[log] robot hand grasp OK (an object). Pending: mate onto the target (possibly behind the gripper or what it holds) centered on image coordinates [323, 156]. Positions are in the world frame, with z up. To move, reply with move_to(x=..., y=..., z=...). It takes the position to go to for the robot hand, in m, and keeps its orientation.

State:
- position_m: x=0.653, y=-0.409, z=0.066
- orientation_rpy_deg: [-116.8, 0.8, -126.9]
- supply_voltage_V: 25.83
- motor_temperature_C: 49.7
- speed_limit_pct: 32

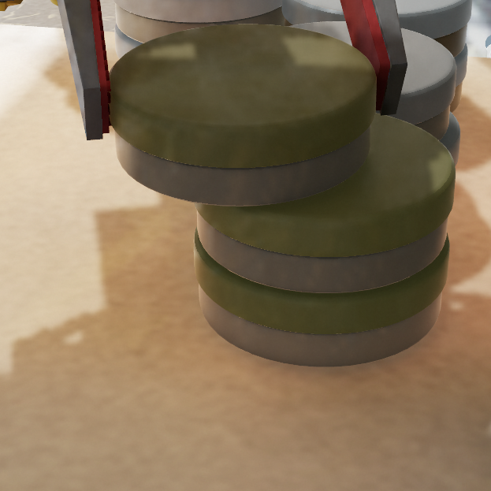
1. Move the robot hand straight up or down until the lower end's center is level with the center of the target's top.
move_to(x=0.653, y=-0.409, z=0.065)
